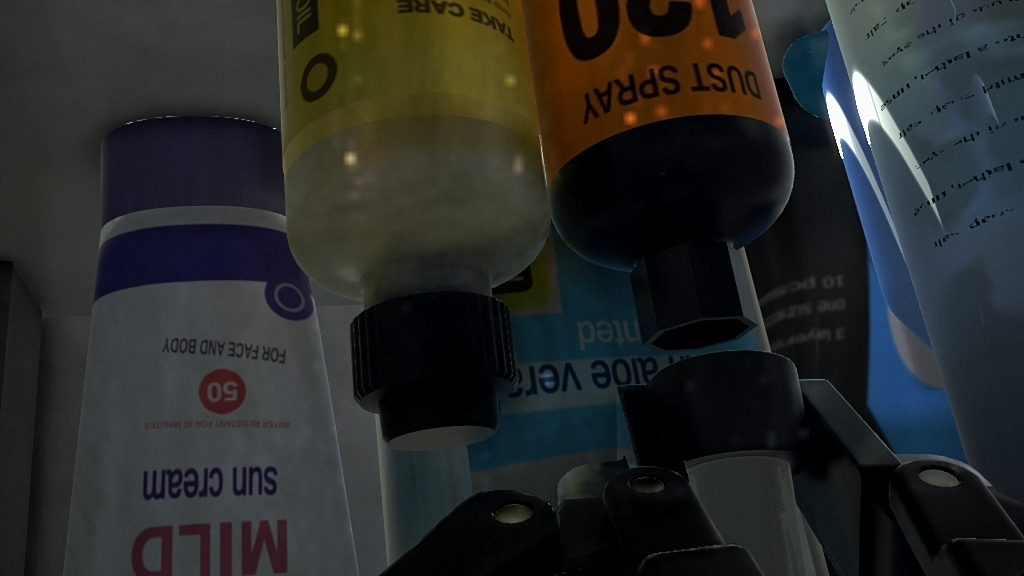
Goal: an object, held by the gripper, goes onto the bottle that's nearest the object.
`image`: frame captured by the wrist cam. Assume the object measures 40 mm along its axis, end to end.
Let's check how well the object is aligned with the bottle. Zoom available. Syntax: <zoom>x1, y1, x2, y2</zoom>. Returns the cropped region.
<zoom>530, 166, 940, 576</zoom>
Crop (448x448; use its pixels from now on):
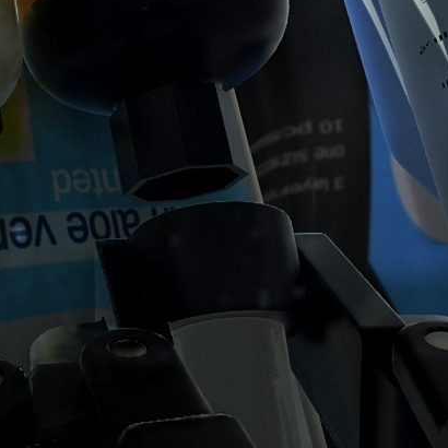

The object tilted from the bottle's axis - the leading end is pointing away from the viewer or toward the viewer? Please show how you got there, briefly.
If it were straight, the object would be seen about 77° from end-on
It's seen about 70° from end-on
Its rear end leans 77 - 70 = 7° toward the viewer, so its leading end points away from the viewer
So: away

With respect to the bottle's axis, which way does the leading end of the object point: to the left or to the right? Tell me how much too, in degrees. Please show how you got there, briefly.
Leading end at [208, 230]
30 mm back along its center line: [238, 417]
If it were straight, that would be at [249, 419]
The difference has a component of 11.0 px to the left
At about 6.77 px/mm, that's 11.0 / 6.77 = 1.6 mm
Its rear end leans asin(1.6 / 30) = 3° that way, so its leading end points to the right
So: right, 3°

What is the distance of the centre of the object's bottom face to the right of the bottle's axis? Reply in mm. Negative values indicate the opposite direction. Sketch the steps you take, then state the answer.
Leading end at [208, 230], bottle at [185, 185]
Gap along the axis ≈ 8.2 mm
Pushed straight on, it lands at [198, 183]
Its miss has a component of 12.4 px to the right
Scale that way ≈ 6.13 px/mm
Offset = 12.4 / 6.13 = 2.0 mm
So: 2.0

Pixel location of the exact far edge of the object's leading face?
[213, 256]

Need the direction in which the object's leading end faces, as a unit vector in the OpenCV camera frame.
[-0.04, -0.89, 0.46]

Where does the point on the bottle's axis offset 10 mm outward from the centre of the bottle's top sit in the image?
[198, 243]
